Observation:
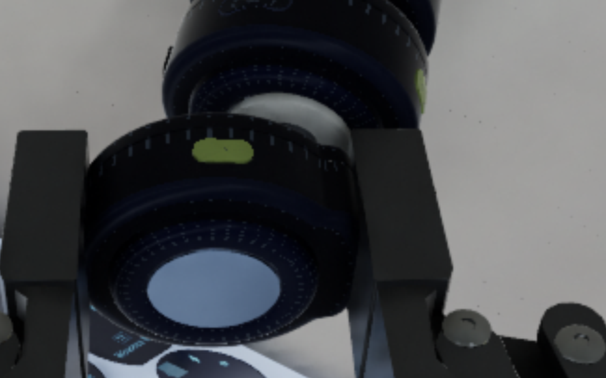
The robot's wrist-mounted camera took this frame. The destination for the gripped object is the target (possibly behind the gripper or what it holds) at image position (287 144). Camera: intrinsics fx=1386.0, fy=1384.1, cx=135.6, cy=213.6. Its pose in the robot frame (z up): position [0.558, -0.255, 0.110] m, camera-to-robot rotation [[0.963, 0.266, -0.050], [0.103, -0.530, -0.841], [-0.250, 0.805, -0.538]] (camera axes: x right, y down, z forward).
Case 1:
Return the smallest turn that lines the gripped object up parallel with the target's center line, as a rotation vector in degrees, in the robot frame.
[6, -13, 0]

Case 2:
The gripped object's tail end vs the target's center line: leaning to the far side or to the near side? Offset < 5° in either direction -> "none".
Near side

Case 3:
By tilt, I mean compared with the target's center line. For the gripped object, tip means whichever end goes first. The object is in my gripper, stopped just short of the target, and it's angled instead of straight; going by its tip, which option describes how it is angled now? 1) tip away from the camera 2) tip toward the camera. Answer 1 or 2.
1

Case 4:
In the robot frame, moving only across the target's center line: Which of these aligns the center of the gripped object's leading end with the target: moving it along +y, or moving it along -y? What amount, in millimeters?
+y, 3.1 mm

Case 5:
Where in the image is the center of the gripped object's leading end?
(219,200)

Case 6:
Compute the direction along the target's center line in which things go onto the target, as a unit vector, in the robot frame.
[0.00, 0.00, -1.00]

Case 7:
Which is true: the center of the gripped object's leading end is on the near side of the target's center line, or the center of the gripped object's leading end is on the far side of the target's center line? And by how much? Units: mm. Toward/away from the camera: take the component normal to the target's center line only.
Far side, 3.0 mm

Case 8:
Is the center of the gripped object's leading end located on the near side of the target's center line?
No

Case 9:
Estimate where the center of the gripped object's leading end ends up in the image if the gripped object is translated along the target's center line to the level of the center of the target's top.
(233,146)

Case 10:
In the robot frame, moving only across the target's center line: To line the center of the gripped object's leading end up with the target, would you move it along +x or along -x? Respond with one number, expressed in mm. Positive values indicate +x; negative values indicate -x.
5.6

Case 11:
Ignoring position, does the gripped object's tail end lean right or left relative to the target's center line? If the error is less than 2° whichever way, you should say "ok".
Right

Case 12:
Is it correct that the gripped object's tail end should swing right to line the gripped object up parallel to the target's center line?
No

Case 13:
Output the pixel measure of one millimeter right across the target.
9.1

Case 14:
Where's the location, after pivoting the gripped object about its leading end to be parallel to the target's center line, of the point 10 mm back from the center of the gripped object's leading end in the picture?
(198,275)

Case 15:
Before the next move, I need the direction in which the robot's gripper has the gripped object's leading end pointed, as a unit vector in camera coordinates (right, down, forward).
[0.01, -0.78, 0.62]

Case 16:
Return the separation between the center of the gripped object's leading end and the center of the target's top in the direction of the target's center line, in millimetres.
7.5 mm

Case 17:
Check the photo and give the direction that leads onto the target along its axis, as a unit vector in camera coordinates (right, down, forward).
[0.25, -0.80, 0.54]
